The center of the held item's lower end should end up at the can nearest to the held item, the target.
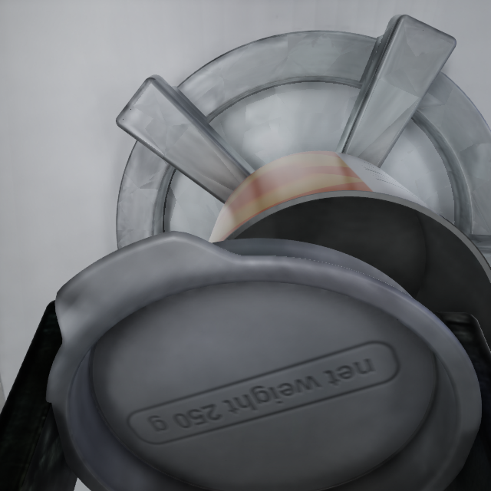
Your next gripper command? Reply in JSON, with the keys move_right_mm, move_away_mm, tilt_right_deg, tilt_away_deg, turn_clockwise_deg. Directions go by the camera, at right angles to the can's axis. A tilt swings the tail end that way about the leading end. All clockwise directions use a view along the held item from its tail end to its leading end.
{"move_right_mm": 15.5, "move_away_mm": 2.8, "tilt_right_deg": 1, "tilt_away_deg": -13, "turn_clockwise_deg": 0}
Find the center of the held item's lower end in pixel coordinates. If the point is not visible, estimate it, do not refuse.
[260, 390]
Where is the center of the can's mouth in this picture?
[340, 347]
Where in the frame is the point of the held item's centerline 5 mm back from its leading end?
[260, 414]
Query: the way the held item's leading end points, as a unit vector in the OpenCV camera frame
[0.04, -0.52, 0.86]
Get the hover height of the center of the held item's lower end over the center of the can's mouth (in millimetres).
15.8
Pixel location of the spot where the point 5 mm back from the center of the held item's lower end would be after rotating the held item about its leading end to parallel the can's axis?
[260, 408]
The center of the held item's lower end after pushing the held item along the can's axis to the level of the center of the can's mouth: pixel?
[261, 343]
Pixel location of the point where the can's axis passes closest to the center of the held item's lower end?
[353, 395]
